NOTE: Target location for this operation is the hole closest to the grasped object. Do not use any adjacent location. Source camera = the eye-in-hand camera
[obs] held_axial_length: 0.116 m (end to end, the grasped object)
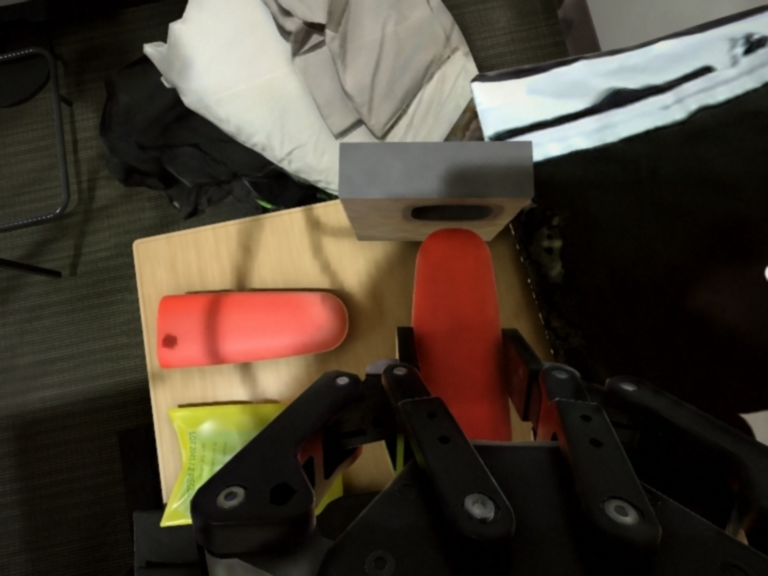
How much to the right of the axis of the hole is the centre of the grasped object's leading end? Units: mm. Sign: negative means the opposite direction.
0.1

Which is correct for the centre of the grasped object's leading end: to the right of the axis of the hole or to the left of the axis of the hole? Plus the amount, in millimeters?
0.1 mm right

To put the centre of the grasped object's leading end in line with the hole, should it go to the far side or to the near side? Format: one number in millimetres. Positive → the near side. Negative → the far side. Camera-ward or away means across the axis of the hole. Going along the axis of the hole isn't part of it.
1.7

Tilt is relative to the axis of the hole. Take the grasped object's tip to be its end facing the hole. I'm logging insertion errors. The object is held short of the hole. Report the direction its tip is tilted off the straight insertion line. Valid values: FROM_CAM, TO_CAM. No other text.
FROM_CAM

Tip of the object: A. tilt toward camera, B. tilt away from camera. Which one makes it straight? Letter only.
A

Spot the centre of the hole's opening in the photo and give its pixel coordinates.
(451, 213)

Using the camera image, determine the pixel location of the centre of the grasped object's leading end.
(451, 231)

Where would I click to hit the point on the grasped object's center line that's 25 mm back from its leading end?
(453, 282)

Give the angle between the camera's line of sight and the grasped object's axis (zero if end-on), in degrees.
67

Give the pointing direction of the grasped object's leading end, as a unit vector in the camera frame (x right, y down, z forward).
[0.01, -0.97, 0.25]

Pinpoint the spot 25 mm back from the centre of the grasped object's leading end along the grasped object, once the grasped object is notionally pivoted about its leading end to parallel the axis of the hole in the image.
(452, 283)

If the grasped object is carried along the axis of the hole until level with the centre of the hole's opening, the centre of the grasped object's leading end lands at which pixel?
(451, 214)

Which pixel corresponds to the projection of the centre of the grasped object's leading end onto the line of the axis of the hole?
(451, 231)
